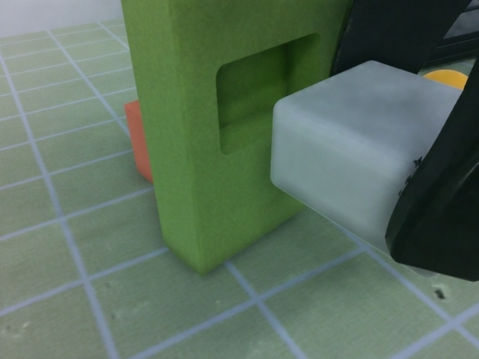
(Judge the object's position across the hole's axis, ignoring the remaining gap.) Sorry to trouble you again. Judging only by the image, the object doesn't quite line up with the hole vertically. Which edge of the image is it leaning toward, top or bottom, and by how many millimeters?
Bottom, 2.2 mm
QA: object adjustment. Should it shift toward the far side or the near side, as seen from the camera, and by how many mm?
Near side, 3.4 mm
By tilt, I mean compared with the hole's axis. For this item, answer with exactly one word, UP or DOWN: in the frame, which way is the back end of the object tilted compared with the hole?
DOWN
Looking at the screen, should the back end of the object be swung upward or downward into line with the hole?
upward
